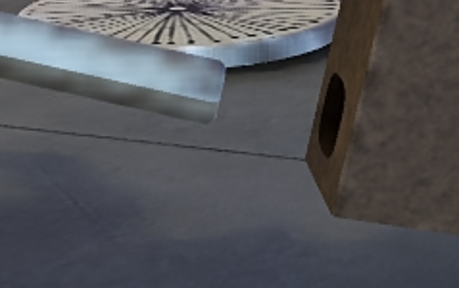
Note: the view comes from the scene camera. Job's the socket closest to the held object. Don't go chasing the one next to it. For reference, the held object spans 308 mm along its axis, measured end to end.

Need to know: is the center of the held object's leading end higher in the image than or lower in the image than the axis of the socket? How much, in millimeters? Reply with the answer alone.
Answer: Higher, 0.5 mm
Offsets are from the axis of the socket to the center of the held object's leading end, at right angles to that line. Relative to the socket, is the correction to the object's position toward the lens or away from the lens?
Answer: Toward the lens
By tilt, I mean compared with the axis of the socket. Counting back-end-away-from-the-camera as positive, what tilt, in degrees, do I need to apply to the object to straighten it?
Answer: -8 degrees
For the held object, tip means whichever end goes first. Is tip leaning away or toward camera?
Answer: toward
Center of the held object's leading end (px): (221, 94)
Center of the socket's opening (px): (331, 115)
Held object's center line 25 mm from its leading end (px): (53, 61)
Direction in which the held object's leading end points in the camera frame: [0.98, 0.19, 0.03]
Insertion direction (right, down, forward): [0.98, 0.13, 0.16]
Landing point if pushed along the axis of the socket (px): (323, 110)
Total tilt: 8°
